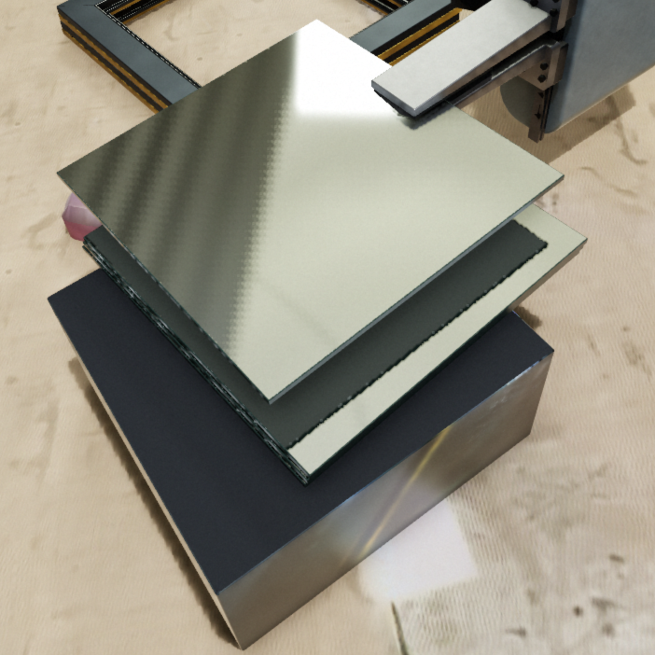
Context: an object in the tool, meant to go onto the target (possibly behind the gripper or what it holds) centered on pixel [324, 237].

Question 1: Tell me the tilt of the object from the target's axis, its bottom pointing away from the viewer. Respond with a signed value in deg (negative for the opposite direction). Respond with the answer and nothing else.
0

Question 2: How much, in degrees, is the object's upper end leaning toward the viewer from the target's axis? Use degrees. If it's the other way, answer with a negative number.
0

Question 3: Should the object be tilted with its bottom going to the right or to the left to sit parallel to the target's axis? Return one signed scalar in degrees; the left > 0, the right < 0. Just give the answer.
0

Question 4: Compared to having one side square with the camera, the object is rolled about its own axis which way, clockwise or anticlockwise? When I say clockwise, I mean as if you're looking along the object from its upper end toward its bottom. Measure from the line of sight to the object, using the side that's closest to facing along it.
anticlockwise

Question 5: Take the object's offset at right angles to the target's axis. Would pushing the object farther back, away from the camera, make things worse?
Yes

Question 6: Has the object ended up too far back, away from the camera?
Yes

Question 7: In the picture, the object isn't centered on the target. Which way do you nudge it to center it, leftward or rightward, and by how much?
Rightward, 9 mm

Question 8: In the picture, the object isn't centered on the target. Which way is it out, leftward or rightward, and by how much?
Leftward, 9 mm

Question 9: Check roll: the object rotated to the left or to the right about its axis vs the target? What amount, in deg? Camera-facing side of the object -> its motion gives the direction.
left, 1°

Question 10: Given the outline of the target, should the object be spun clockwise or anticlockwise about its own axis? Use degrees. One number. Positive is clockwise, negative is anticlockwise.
-1

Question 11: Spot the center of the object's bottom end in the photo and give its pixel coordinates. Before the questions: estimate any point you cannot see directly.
[297, 178]

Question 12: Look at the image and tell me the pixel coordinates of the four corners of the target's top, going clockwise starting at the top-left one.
[81, 236], [334, 74], [589, 238], [309, 477]

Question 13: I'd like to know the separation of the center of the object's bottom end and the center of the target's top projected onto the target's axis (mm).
21 mm

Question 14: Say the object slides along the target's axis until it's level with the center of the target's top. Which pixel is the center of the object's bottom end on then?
[301, 208]
